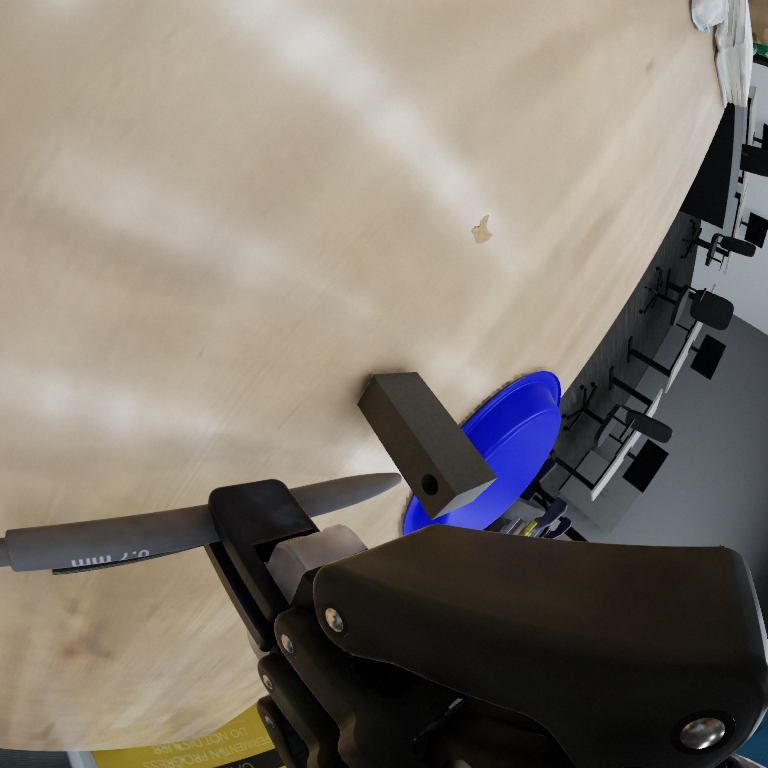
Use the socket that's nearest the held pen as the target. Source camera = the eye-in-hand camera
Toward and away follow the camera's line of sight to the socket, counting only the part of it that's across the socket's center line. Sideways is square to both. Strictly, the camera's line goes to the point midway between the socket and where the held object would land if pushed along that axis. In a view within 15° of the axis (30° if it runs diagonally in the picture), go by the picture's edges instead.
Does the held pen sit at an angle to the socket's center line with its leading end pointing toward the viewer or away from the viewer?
Away

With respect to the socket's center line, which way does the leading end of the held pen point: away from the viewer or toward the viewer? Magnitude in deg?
Away, 10 deg

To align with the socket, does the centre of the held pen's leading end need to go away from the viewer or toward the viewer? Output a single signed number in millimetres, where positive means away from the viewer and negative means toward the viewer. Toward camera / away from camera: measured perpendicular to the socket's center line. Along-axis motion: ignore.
7.9

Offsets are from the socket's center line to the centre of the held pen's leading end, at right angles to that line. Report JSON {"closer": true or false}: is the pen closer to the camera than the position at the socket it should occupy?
{"closer": true}
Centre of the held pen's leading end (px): [398, 477]
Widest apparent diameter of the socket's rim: 22 px
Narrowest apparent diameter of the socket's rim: 16 px
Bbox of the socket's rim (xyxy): [421, 473, 438, 495]
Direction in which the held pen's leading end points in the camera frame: [0.66, 0.00, 0.76]
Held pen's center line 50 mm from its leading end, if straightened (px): [279, 509]
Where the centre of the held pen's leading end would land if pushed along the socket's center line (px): [437, 466]
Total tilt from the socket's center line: 10 deg
